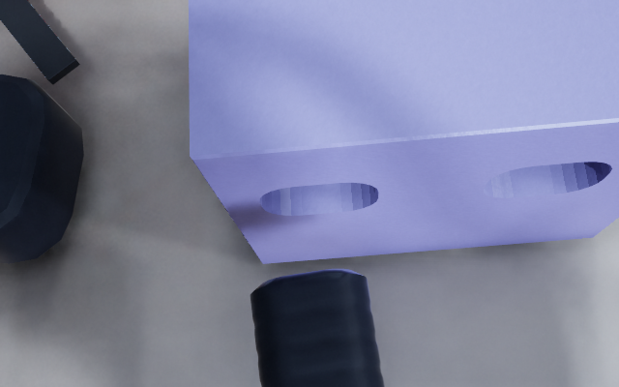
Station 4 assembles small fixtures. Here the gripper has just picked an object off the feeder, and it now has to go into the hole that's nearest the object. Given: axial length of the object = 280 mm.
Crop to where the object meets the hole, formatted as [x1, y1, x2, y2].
[160, 47, 500, 387]
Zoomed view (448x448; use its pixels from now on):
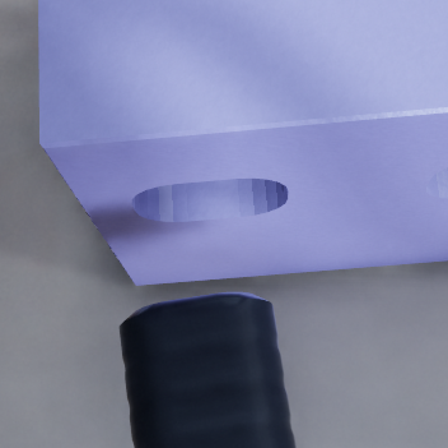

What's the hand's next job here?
Swing the object's tail end 4.6° left and 4.2° away from the camera, pivoting on its leading end. Shift the object 4.3 mm right and 3.3 mm toward the camera. Then slide it straight in.
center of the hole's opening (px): (210, 201)
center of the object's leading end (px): (195, 310)
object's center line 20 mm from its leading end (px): (210, 417)
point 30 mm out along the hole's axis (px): (221, 358)
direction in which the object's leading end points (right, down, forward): [-0.14, -0.91, 0.38]
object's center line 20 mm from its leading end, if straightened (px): (201, 419)
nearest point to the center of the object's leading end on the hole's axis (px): (217, 305)
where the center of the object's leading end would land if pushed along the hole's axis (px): (188, 208)
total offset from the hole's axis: 5.5 mm
